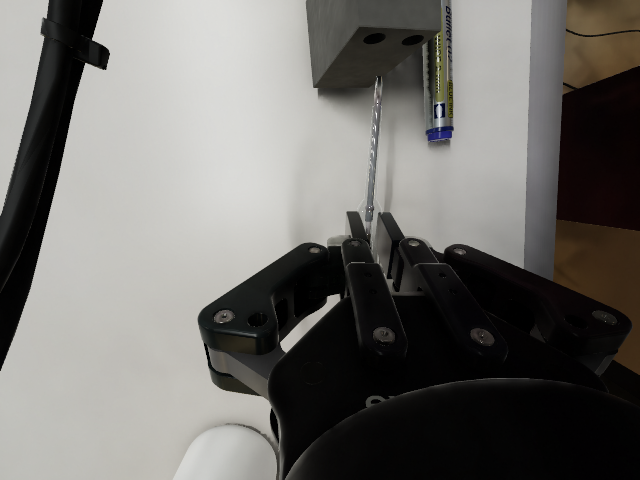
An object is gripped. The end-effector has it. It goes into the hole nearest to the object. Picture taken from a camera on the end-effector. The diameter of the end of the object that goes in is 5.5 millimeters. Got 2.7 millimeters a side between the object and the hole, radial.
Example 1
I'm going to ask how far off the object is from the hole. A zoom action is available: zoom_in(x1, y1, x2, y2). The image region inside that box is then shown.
zoom_in(280, 20, 440, 180)
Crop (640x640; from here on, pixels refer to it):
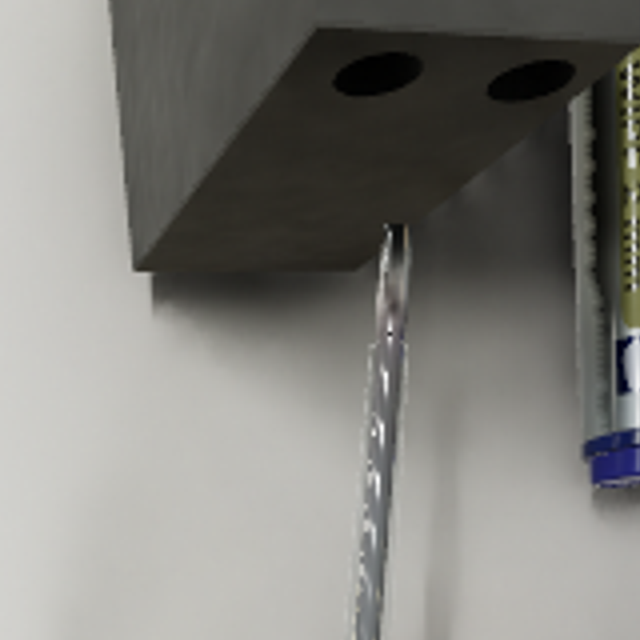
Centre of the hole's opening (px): [377, 75]
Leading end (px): [398, 224]
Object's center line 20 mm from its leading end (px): [385, 397]
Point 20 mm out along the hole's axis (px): [387, 253]
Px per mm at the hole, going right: 8.6
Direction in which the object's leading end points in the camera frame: [0.03, -0.96, -0.27]
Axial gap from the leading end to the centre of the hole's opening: 16.2 mm
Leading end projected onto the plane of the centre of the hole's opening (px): [391, 81]
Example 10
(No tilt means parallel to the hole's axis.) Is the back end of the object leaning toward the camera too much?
No
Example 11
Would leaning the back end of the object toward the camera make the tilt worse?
No
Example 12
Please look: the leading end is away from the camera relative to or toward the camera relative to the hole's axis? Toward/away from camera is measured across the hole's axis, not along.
Away
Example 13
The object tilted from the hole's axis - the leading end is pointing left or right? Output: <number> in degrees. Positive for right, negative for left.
7.8
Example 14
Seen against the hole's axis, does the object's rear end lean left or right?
Left
